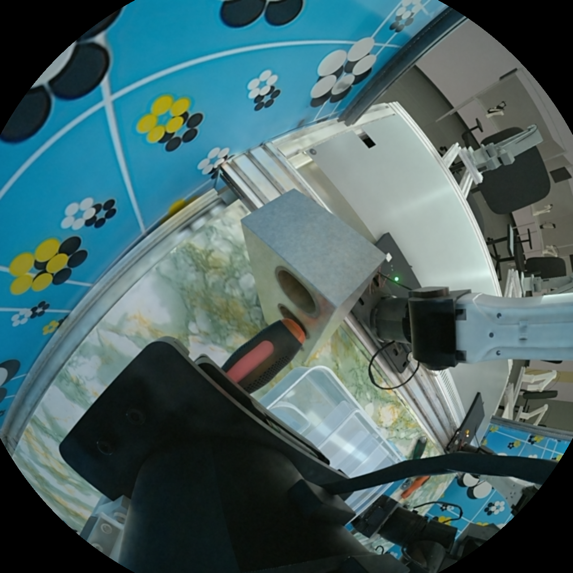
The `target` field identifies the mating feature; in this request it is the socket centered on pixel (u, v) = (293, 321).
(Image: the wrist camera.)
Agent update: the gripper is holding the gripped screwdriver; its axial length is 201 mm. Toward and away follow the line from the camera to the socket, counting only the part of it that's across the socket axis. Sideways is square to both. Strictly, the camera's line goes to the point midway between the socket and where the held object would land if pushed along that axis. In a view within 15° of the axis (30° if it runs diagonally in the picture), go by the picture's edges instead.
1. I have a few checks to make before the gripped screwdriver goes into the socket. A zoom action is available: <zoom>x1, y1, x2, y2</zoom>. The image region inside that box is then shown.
<zoom>220, 270, 370, 420</zoom>
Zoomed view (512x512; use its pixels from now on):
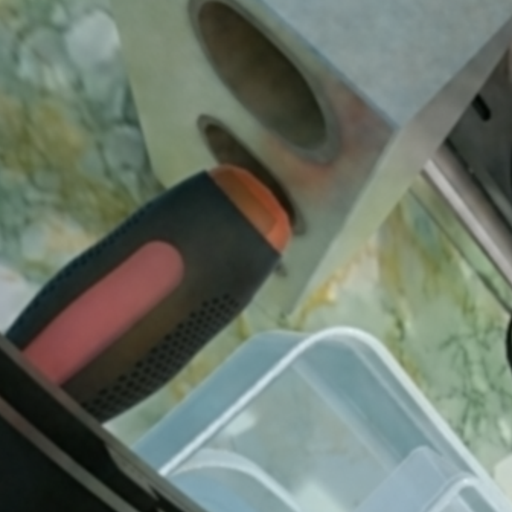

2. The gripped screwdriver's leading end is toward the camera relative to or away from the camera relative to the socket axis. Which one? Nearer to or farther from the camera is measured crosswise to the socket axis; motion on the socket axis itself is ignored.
Toward

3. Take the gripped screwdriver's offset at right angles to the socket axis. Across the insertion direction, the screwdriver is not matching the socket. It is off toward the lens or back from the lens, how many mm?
Toward the lens, 19 mm.

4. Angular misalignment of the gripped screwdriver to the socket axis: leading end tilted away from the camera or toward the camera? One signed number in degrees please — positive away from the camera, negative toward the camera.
-12

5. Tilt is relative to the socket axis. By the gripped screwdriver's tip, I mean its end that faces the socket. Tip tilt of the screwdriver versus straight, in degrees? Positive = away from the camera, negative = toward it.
-12°

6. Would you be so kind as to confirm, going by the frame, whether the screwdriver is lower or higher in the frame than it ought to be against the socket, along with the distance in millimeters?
Lower, 5 mm

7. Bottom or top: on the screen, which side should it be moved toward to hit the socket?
top

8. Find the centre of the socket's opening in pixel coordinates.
(249, 176)

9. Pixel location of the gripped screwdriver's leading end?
(269, 190)

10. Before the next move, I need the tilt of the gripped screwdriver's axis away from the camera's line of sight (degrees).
88°

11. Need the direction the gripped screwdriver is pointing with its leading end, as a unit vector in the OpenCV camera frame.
[0.75, -0.66, 0.11]

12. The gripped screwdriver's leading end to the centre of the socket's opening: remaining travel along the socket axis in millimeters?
3 mm

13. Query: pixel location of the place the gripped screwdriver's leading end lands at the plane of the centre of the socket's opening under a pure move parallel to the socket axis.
(282, 178)

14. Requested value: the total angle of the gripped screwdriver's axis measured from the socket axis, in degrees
12°
